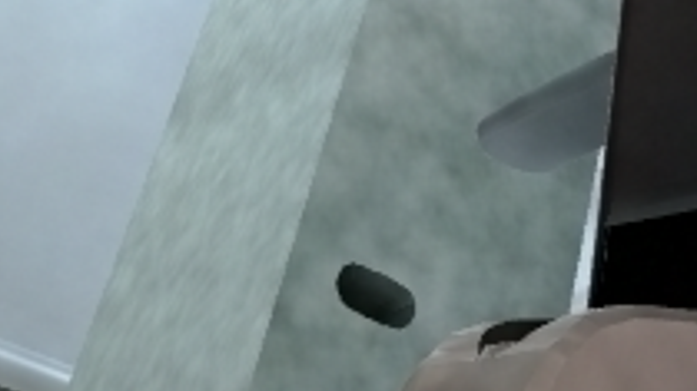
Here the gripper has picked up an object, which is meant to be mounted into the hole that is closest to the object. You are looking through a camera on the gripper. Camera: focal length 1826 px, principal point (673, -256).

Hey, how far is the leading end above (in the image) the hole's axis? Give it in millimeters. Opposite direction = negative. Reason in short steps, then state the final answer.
Leading end at (504, 150), hole at (376, 296)
Gap along the axis ≈ 22.4 mm
Pushed straight in, it lands at (349, 234)
Its miss has a component of 67.4 px up in the image
Scale that way ≈ 12.13 px/mm
Offset = 67.4 / 12.13 = 5.6 mm
Answer: +5.6
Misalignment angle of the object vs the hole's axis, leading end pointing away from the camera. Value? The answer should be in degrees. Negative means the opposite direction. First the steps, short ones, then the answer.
If it were straight, the object would be seen about 41° from end-on
It's seen about 31° from end-on
Its back end leans 41 - 31 = 10° toward the camera, so its leading end points away from the camera
Answer: +10
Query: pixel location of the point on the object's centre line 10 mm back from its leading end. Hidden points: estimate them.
(568, 118)
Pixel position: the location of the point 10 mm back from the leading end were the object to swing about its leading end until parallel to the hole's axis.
(584, 107)
